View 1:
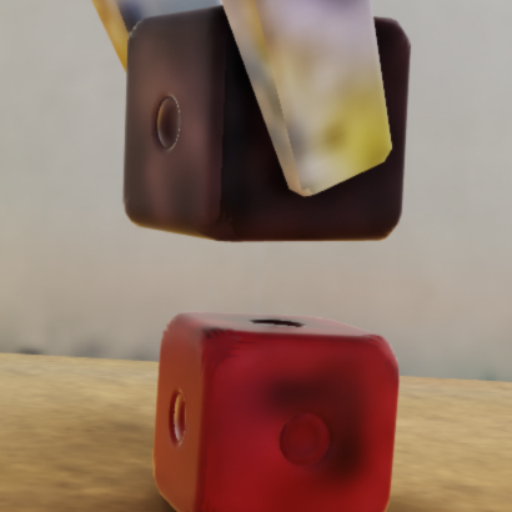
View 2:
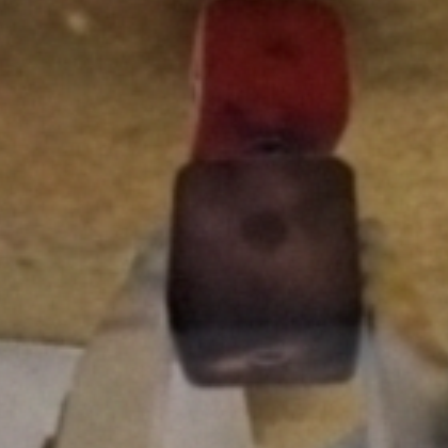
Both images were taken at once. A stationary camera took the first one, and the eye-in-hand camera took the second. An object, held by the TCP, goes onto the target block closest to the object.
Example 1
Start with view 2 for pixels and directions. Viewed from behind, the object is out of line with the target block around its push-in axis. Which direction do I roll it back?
Clockwise

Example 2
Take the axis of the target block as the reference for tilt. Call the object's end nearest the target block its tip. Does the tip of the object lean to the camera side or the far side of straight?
It leans to the far side, by 3°.

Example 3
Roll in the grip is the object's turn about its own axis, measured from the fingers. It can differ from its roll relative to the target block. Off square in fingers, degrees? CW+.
-3°

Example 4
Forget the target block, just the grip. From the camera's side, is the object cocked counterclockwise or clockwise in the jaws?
counterclockwise

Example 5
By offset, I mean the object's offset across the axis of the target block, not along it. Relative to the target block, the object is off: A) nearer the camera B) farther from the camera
A

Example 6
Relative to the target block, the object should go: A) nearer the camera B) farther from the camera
B

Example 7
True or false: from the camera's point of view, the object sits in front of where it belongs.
True
